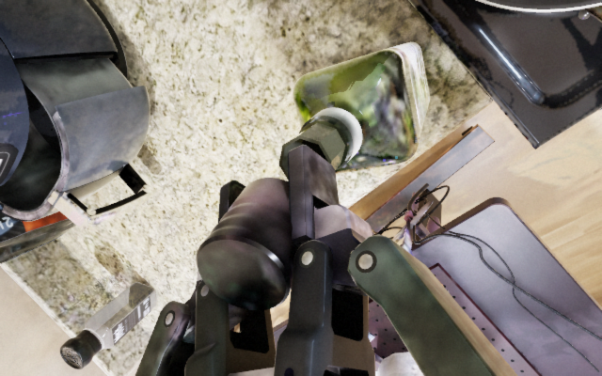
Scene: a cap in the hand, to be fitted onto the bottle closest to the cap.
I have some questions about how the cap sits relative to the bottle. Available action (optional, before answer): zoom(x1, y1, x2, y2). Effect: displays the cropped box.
zoom(180, 130, 410, 360)
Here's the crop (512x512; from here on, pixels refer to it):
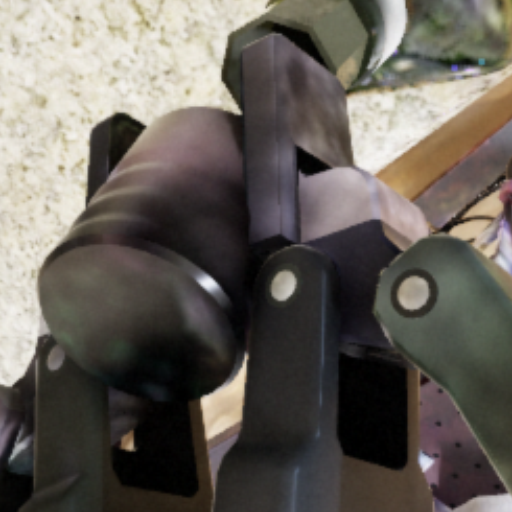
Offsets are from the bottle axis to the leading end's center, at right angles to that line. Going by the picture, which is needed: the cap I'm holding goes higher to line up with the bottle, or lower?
higher
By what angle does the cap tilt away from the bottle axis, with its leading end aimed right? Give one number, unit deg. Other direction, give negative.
-5
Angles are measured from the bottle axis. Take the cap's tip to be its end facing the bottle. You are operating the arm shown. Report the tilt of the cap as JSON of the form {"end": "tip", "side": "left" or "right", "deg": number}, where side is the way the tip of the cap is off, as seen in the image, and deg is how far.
{"end": "tip", "side": "left", "deg": 5}
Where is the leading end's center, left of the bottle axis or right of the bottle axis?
Right
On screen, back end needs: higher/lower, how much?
Higher, 8°
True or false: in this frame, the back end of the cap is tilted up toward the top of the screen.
False
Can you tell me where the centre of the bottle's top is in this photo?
[277, 73]
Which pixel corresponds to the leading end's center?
[216, 184]
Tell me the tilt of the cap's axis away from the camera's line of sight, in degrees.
40°
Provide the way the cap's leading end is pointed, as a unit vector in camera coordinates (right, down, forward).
[0.27, -0.51, 0.82]
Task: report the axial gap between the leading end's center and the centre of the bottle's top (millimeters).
33.8 mm
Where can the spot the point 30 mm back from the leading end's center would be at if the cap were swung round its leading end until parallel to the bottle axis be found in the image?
[129, 278]
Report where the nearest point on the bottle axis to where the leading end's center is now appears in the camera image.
[208, 137]
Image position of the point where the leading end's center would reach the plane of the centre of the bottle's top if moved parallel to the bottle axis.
[282, 114]
